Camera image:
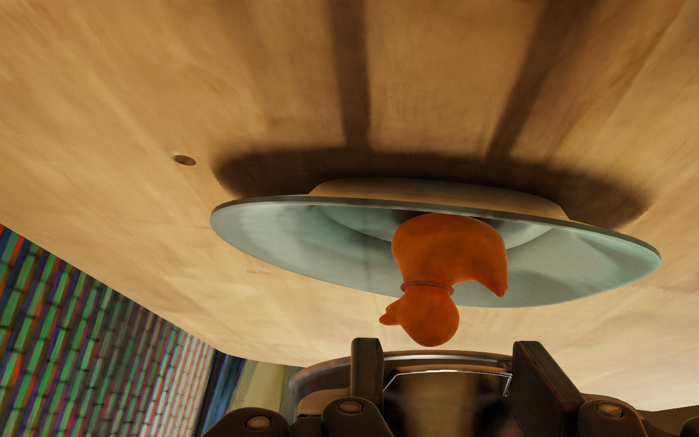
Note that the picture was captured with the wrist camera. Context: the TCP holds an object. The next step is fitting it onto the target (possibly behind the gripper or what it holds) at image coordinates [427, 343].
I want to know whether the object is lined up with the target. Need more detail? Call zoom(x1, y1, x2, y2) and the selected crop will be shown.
zoom(220, 77, 580, 437)
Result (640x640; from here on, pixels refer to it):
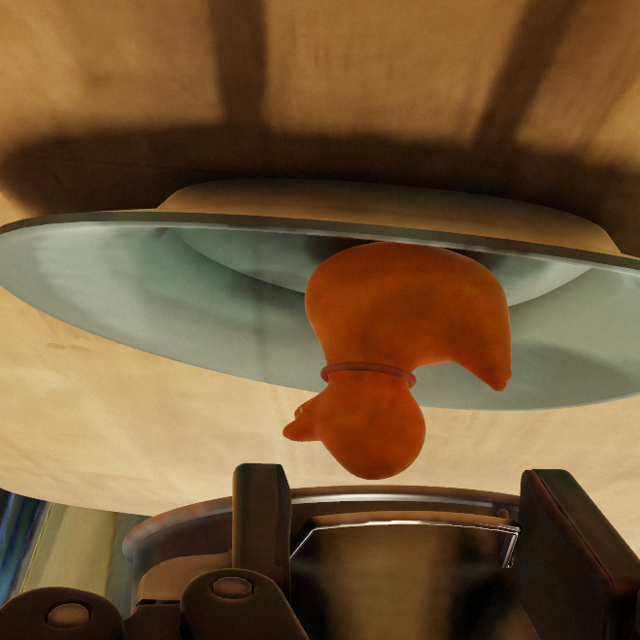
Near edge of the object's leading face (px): [358, 481]

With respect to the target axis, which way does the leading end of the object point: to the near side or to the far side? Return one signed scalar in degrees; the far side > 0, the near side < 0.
7

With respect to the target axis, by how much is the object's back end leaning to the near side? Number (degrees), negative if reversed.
7
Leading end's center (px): [358, 547]
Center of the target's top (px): [369, 473]
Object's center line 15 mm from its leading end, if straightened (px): [351, 625]

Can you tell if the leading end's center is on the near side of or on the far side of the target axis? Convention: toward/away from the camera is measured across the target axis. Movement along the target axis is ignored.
Near side

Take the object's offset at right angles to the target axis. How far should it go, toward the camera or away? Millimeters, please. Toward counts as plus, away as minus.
-15.6 mm
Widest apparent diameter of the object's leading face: 481 px
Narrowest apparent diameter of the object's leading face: 111 px
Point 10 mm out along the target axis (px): [365, 518]
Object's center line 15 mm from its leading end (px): [361, 624]
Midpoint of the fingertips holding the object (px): [397, 520]

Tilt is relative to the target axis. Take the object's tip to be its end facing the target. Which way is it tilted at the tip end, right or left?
left

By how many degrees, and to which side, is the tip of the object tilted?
8° to the left
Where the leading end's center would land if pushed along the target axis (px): [365, 460]
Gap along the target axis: 18.0 mm
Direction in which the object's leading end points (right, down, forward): [0.01, -0.88, 0.47]
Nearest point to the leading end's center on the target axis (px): [362, 556]
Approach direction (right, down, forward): [0.13, -0.93, 0.36]
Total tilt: 10 degrees
